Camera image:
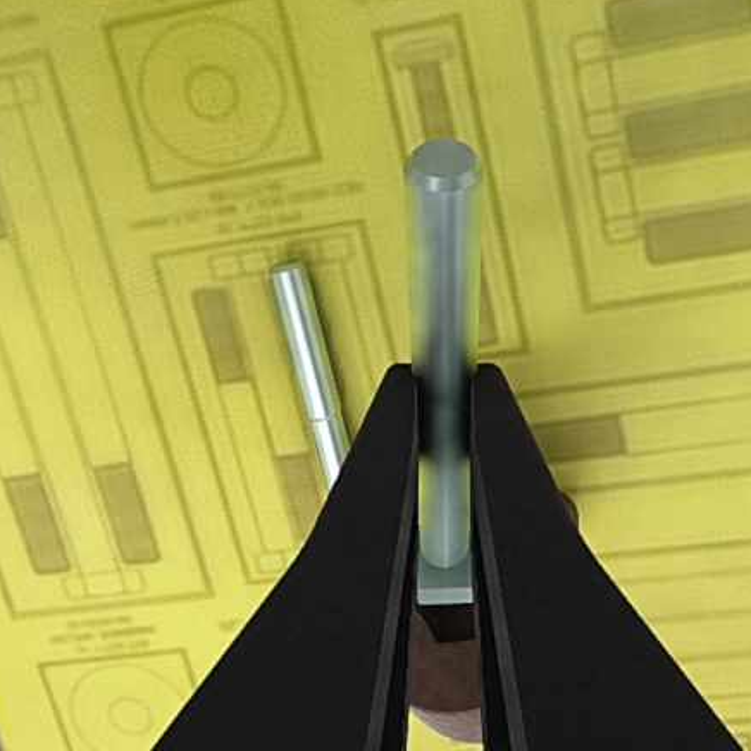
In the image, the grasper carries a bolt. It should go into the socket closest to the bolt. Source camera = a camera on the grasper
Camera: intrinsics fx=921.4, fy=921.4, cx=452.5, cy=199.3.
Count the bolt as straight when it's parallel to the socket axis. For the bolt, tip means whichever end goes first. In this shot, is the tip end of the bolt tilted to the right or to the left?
It's tilted to the left.

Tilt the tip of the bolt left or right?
Right

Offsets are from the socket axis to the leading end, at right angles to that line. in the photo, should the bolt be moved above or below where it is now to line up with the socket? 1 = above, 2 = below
1

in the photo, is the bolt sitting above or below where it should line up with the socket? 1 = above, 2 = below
2

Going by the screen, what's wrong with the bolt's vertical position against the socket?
It's low

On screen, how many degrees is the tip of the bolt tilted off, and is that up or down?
8°, down

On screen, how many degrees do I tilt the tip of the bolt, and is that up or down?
8°, up

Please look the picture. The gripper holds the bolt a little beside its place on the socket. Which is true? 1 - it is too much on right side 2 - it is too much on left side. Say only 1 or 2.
1

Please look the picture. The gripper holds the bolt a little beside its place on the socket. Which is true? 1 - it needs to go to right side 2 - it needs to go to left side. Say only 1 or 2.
2
